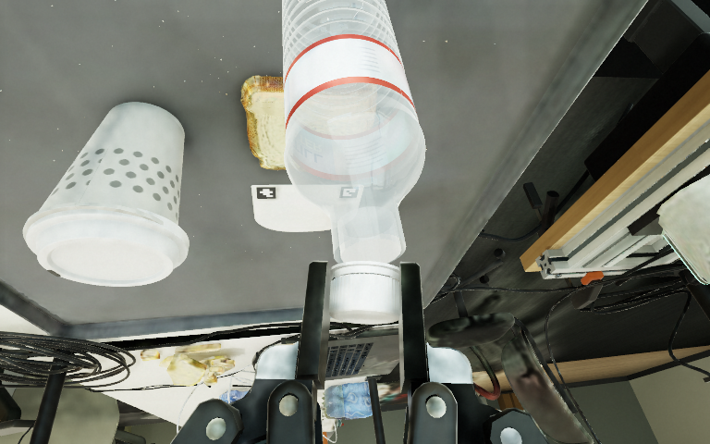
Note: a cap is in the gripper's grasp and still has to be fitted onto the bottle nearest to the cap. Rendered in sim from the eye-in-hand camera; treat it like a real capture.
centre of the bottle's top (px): [371, 254]
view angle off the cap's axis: 72 deg
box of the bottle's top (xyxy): [341, 238, 401, 268]
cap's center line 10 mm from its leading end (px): [365, 299]
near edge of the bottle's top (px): [369, 239]
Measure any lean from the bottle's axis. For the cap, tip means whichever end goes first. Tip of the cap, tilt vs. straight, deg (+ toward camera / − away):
6°
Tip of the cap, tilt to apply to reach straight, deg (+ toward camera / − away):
-6°
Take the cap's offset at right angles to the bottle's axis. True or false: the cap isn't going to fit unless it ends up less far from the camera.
True
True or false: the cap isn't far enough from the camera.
False
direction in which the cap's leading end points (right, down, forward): [0.05, -0.90, 0.43]
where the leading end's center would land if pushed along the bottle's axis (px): [364, 259]
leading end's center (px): [366, 272]
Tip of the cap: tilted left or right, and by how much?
Right by 10°
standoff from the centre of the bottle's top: 5 mm
